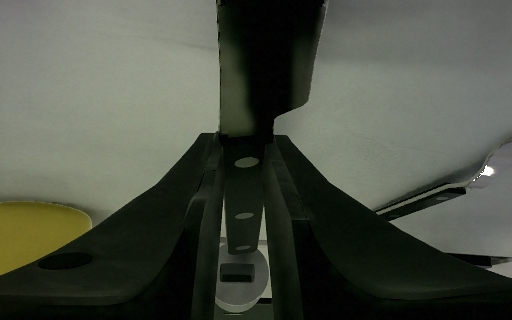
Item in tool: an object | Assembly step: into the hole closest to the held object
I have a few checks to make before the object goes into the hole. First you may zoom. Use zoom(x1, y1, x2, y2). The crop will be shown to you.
zoom(180, 200, 290, 310)
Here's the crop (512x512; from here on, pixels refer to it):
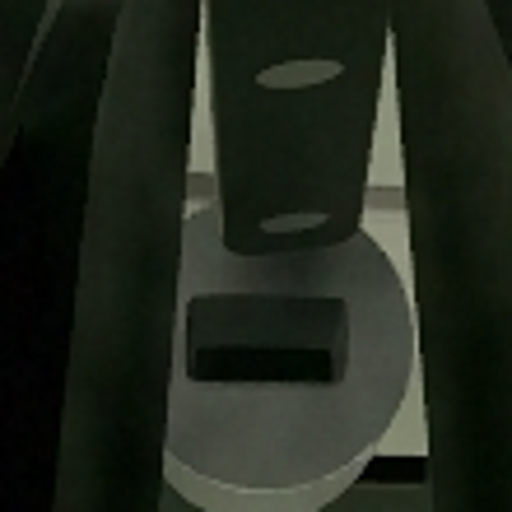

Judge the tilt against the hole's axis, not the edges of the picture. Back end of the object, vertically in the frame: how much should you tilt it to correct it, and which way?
3.3°, down

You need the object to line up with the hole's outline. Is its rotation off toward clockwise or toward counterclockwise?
It's off toward counterclockwise.

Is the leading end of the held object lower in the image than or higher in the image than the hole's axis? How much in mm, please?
10.6 mm higher

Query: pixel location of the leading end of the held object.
(287, 226)

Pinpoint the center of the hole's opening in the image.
(267, 338)

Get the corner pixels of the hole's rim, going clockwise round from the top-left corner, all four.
(186, 293), (349, 296), (347, 384), (183, 381)

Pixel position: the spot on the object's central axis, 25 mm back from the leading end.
(290, 157)

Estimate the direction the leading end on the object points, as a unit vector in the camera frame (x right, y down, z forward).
[-0.04, 0.40, 0.91]

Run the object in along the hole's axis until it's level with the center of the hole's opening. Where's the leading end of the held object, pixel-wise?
(287, 229)

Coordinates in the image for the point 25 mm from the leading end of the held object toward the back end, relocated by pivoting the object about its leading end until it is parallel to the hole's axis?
(294, 174)

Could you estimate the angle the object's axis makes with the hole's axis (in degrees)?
3.4
